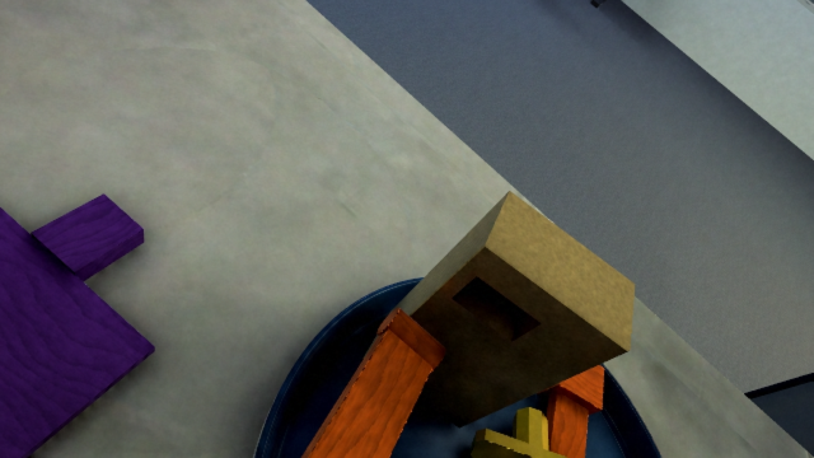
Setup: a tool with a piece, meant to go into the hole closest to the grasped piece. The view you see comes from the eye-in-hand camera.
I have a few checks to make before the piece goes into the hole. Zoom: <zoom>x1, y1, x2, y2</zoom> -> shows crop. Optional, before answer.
<zoom>290, 168, 580, 458</zoom>
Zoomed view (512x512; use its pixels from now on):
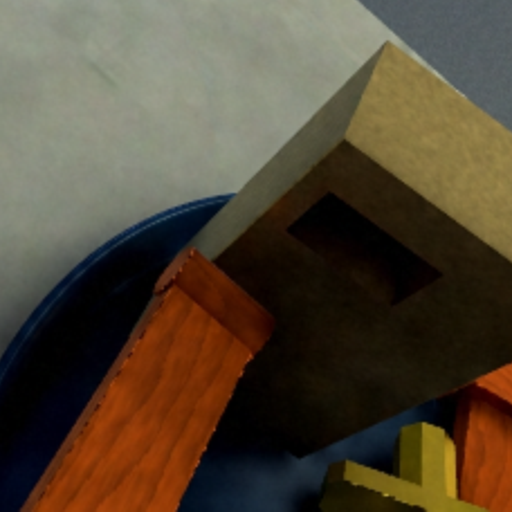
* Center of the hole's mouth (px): [361, 251]
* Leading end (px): [226, 283]
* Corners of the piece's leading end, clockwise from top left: [176, 255], [195, 241], [276, 313], [256, 324]
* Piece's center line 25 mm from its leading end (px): [180, 366]
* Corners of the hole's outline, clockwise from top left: [284, 230], [329, 191], [444, 274], [391, 307]
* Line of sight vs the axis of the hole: 50 degrees
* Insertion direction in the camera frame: [0.40, -0.59, 0.70]
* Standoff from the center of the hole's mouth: 12 mm
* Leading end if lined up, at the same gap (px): [347, 290]
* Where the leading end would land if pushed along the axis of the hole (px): [244, 248]
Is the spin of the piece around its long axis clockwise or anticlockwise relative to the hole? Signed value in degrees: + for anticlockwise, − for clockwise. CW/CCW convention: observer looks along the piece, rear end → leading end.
-6
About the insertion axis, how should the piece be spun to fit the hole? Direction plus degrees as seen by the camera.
CCW 6°
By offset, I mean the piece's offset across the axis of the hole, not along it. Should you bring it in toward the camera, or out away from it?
In toward the camera
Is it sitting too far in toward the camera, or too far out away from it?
Too far out away from it
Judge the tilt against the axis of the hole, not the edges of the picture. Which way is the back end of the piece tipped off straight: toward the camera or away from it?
The back end is tipped toward the camera.
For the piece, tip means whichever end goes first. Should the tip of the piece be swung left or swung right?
It should be swung left.
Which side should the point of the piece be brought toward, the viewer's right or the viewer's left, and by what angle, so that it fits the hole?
The viewer's left, 2°
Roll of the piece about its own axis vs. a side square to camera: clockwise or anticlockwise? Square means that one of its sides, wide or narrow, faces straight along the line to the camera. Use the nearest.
Clockwise
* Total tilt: 2 degrees
